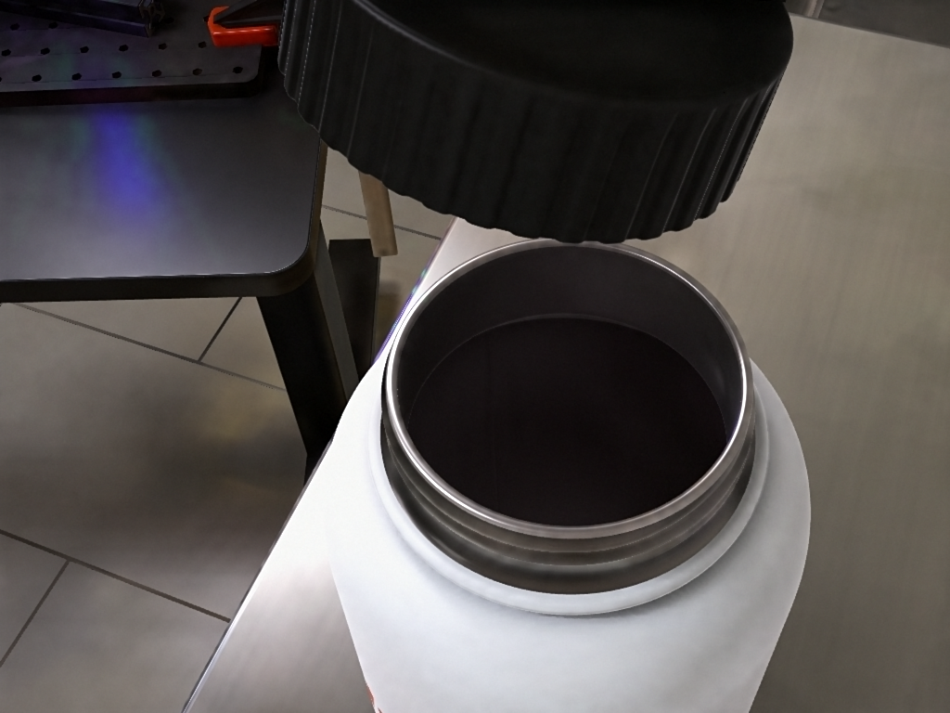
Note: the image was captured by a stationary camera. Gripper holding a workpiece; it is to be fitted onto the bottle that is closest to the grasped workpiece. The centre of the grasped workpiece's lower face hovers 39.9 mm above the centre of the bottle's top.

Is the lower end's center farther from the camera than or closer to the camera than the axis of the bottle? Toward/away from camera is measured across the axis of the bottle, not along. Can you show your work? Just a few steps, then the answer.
Lower end at (515, 92), bottle at (568, 371)
Gap along the axis ≈ 39.9 mm
Pushed straight on, it lands at (518, 271)
Its miss has a component of 100.0 px farther from the camera
Scale that way ≈ 4.75 px/mm
Offset = 100.0 / 4.75 = 21.1 mm
Answer: Farther

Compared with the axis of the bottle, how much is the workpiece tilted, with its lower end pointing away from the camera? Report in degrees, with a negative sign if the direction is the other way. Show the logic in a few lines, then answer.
If it were straight, the workpiece would be seen about 49° from end-on
It's seen about 60° from end-on
Its top leans 60 - 49 = 11° farther from the camera, so its lower end points closer to the camera
Answer: -11

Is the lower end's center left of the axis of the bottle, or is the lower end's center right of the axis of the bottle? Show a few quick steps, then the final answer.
Lower end at (515, 92), bottle at (568, 371)
Gap along the axis ≈ 39.9 mm
Pushed straight on, it lands at (518, 271)
Its miss has a component of 49.6 px left
Scale that way ≈ 6.03 px/mm
Offset = 49.6 / 6.03 = 8.2 mm
Answer: Left

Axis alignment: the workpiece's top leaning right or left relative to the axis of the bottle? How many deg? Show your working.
Lower end at (515, 92)
10 mm back along its center line: (533, 31)
If it were straight, that would be at (514, 37)
The difference has a component of 19.2 px right
At about 7.23 px/mm, that's 19.2 / 7.23 = 2.7 mm
Its top leans asin(2.7 / 10) = 16° that way, so its lower end points left
Answer: Right, 16°
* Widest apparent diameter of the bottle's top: 370 px
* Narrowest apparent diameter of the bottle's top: 299 px
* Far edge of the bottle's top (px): (566, 233)
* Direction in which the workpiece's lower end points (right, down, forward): [-0.23, 0.70, 0.67]
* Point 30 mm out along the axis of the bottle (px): (572, 248)
